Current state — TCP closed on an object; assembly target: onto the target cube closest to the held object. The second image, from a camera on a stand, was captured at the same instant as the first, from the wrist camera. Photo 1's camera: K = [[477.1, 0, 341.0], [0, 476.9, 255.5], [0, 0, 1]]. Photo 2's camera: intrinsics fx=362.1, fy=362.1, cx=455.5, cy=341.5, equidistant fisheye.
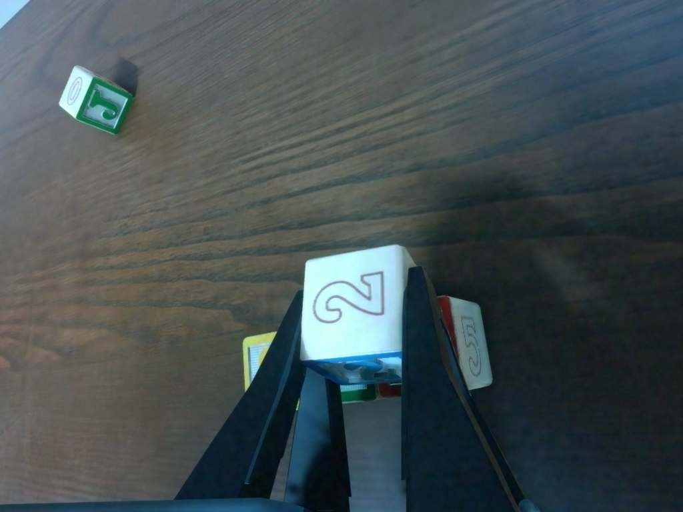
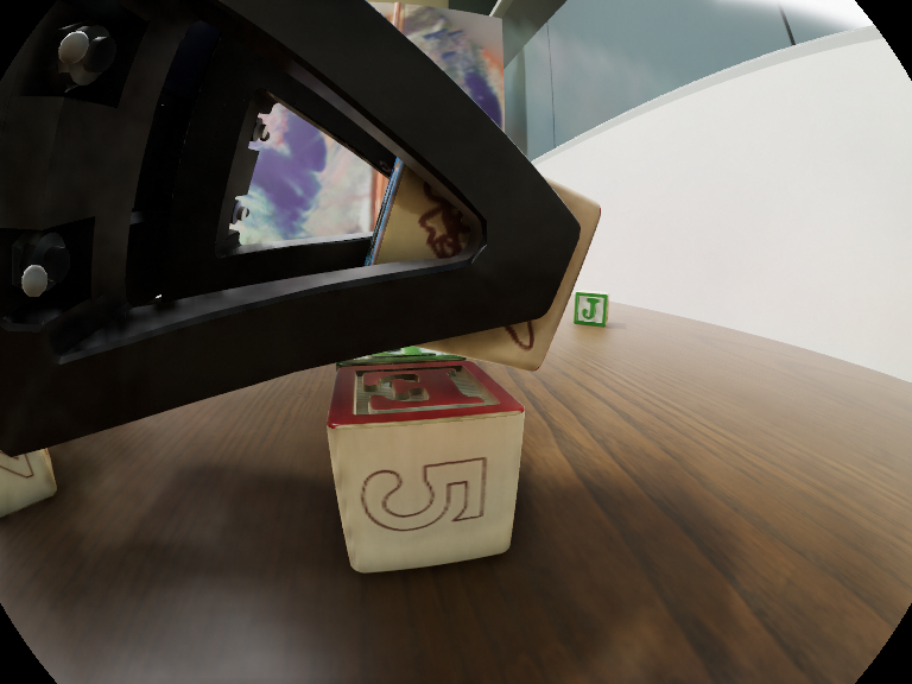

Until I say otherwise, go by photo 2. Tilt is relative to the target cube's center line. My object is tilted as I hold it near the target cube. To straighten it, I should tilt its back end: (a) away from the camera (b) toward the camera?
a
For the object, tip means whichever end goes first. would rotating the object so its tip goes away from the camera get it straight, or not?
no
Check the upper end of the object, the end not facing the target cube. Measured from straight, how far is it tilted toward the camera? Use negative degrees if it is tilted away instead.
9°
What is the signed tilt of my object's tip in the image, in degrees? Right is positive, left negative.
-17°
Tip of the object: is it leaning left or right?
Left.
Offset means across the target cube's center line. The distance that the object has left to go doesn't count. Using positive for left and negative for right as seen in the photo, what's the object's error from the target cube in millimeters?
-3.5 mm
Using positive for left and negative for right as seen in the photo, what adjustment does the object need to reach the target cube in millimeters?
+3.5 mm
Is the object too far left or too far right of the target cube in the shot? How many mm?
Right, 3.5 mm
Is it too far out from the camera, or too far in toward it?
Too far out from the camera, 5.1 mm.
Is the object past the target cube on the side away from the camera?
Yes
